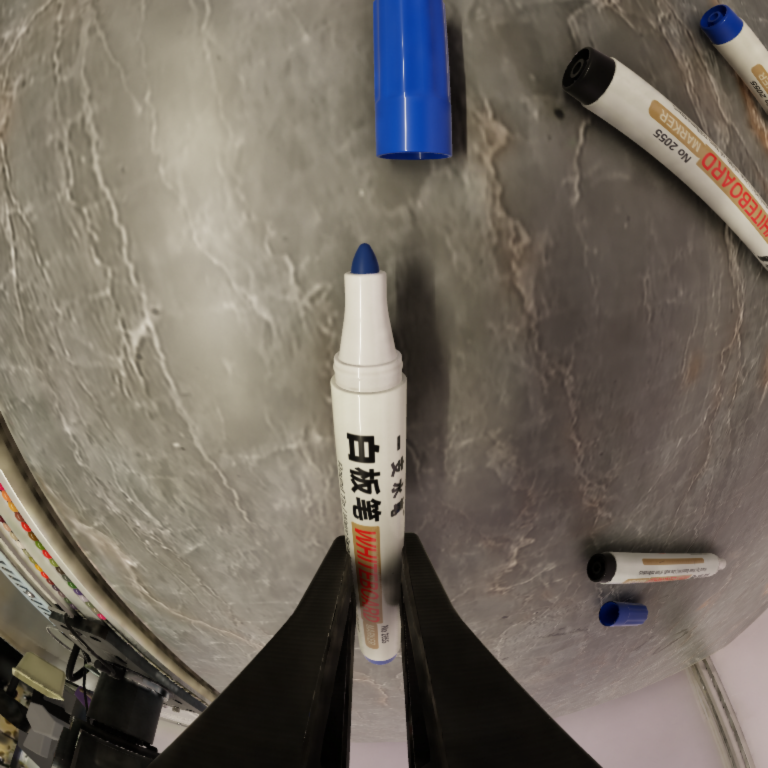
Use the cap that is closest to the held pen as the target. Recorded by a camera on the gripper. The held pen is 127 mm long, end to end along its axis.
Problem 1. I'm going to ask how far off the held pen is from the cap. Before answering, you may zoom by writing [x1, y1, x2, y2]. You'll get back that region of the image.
[130, 70, 440, 380]
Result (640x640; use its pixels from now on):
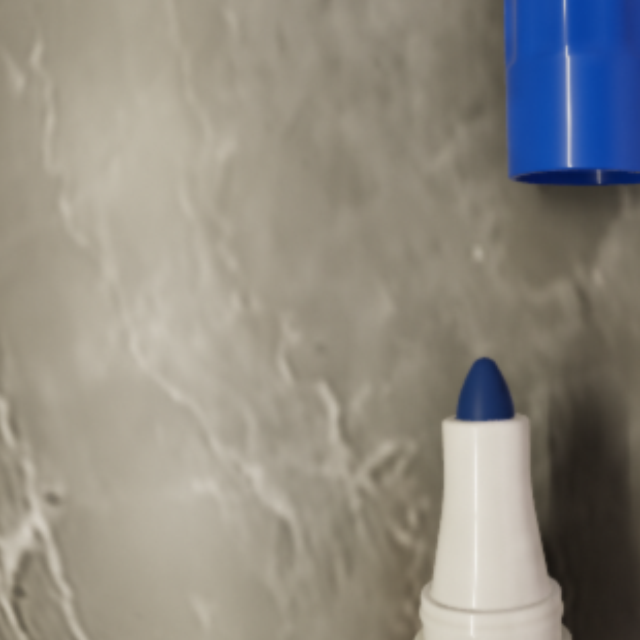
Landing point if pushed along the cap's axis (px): [477, 163]
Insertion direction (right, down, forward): [-0.03, -0.88, -0.47]
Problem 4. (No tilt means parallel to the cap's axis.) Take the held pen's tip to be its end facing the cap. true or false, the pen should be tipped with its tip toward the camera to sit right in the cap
true
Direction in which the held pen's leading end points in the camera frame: [-0.01, -0.91, -0.41]
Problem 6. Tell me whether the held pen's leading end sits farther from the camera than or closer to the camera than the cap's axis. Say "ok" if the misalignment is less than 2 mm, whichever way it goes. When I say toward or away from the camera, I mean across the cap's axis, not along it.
Closer
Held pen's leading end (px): [484, 357]
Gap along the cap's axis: 15.4 mm
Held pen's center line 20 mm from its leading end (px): [490, 595]
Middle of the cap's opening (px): [586, 178]
